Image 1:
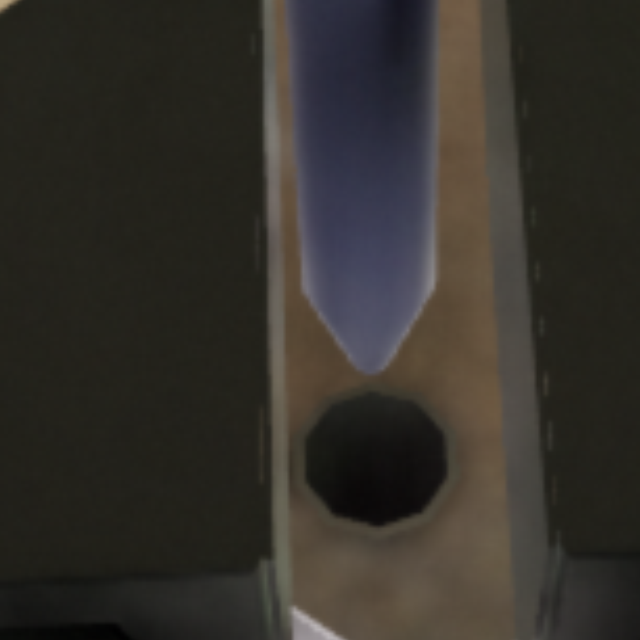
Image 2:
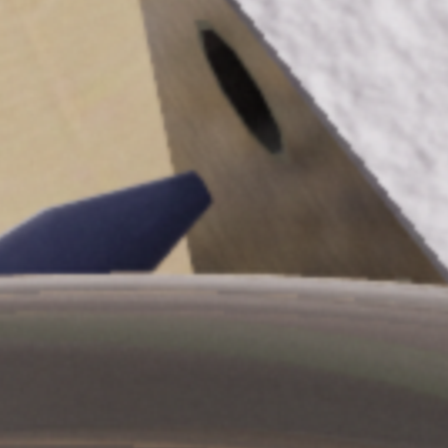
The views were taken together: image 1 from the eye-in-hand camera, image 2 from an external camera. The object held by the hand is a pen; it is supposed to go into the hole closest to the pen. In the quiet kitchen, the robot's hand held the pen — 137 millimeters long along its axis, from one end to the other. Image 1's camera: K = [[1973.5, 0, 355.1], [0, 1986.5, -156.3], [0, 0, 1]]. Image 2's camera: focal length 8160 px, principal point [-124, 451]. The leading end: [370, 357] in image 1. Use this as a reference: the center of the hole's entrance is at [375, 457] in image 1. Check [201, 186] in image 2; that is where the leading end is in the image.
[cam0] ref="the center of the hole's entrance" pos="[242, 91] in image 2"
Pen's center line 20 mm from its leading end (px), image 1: [367, 213]
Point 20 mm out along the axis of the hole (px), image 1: [373, 324]
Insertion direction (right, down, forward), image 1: [0.02, 0.73, 0.68]
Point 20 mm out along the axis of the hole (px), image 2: [42, 213]
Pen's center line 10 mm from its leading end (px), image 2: [102, 247]
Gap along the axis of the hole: 6.7 mm
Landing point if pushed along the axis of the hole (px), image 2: [268, 145]
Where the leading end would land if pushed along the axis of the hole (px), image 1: [371, 400]

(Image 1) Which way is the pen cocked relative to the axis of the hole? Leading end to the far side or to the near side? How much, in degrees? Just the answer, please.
0°

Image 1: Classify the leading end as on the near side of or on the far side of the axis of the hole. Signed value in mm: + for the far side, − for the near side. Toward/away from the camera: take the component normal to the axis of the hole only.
5.5

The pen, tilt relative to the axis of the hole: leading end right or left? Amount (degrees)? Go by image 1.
0°

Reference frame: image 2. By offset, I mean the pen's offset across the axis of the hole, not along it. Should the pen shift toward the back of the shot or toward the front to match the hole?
Toward the front

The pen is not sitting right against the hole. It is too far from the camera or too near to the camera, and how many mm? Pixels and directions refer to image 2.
Too far from the camera, by 2.2 mm.
